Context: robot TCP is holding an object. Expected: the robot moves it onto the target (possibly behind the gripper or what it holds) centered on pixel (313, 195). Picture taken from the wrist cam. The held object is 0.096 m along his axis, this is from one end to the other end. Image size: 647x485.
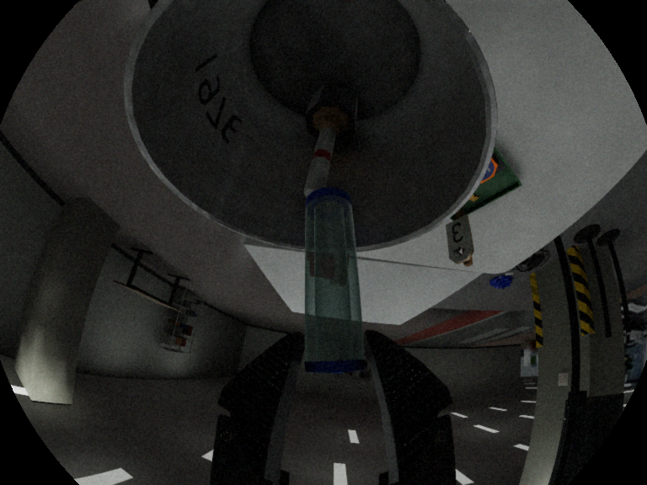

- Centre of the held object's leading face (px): [328, 202]
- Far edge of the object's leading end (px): [325, 214]
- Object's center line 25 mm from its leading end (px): [330, 237]
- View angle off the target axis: 52 deg
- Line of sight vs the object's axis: 52 deg
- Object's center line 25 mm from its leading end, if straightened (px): [322, 237]
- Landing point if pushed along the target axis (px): [329, 198]
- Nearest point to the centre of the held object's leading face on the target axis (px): [312, 199]

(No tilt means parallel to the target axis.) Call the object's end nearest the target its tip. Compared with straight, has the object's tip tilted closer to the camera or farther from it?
Farther from the camera.

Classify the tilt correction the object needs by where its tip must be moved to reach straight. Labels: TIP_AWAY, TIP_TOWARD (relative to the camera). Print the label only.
TIP_TOWARD

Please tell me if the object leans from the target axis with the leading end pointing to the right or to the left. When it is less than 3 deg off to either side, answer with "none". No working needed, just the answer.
Left

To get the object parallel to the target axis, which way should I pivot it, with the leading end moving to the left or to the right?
Right

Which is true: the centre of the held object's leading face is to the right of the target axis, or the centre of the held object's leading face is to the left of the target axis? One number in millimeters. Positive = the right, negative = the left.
+10

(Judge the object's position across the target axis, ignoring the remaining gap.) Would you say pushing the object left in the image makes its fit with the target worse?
No
